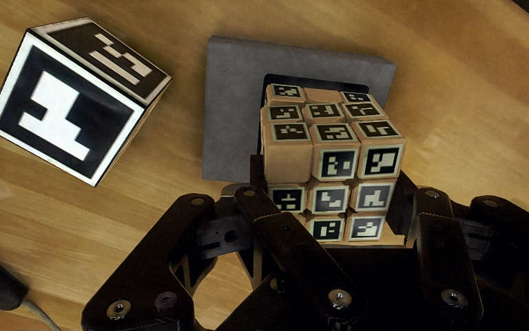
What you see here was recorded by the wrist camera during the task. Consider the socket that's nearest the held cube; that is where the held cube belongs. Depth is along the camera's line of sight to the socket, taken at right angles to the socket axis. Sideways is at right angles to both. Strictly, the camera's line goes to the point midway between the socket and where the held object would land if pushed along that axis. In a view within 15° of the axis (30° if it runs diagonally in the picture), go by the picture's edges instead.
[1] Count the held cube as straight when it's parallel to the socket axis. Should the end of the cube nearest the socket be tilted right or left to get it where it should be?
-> left
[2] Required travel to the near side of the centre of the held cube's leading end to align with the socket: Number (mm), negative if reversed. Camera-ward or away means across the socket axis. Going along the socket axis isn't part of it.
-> -1
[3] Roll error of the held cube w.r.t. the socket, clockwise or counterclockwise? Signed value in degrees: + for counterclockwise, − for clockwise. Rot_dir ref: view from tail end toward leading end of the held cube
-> 1.1
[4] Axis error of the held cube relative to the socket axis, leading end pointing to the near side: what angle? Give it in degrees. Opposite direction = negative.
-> 5.5
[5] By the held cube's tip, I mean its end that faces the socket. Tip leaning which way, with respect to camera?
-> Toward the camera.
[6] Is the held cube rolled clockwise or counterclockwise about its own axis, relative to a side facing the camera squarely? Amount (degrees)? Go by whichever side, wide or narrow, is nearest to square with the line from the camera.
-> 23.2° clockwise
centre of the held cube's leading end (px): [310, 134]
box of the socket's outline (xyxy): [252, 72, 371, 177]
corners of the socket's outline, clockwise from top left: [264, 72], [371, 85], [345, 177], [252, 168]
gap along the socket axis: 10 mm
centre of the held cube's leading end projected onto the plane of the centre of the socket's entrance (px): [308, 128]
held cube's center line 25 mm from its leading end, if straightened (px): [318, 154]
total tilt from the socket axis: 6.4°
